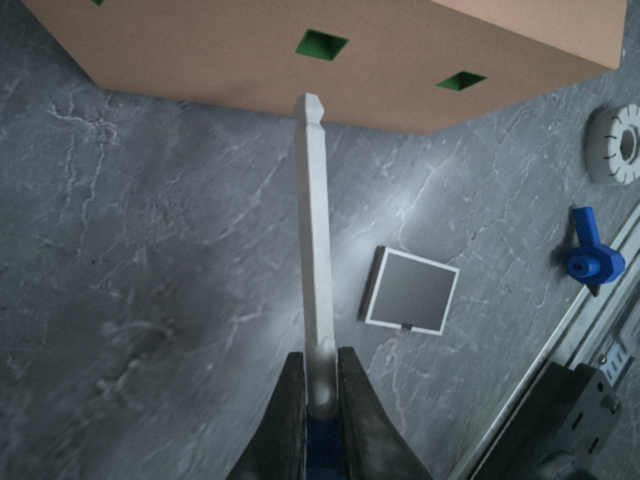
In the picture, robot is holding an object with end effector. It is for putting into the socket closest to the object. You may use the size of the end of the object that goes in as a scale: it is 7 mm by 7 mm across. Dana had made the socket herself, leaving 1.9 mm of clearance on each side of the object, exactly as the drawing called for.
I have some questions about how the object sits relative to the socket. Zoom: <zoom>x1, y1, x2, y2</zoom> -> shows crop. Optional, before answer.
<zoom>200, 10, 400, 210</zoom>
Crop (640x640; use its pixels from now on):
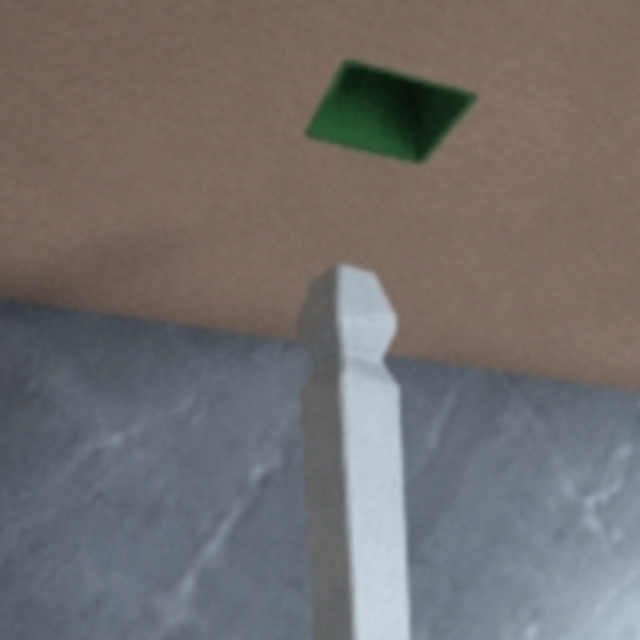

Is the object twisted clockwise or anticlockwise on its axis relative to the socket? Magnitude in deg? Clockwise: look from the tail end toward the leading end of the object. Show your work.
Across its leading end, its midline runs from (319, 268) to (365, 281)
Matched to the socket, that would run from (316, 271) to (369, 277)
So it's rolled about 18° clockwise
Final answer: 18° clockwise

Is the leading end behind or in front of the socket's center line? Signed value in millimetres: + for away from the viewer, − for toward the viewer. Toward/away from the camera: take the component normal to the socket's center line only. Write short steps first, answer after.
Leading end at (343, 274), socket at (387, 116)
Gap along the axis ≈ 11.5 mm
Pushed straight in, it lands at (345, 145)
Its miss has a component of 30.0 px away from the viewer
Scale that way ≈ 6.3 px/mm
Offset = 30.0 / 6.3 = 4.8 mm
Final answer: +4.8

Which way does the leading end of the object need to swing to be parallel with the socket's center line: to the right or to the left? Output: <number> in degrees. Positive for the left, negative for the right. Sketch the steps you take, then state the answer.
Leading end at (343, 274)
30 mm back along its center line: (359, 596)
If it were straight, that would be at (338, 596)
The difference has a component of 20.6 px to the right
At about 10.25 px/mm, that's 20.6 / 10.25 = 2.0 mm
Its tail end leans asin(2.0 / 30) = 4° that way, so its leading end points to the left
Final answer: -4

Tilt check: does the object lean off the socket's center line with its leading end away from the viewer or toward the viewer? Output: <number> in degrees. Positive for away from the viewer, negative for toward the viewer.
0

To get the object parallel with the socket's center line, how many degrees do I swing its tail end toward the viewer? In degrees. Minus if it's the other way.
0

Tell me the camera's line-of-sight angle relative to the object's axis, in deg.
68

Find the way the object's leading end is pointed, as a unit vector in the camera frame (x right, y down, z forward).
[-0.05, -0.99, -0.10]

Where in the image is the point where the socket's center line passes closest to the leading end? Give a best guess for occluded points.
(385, 254)
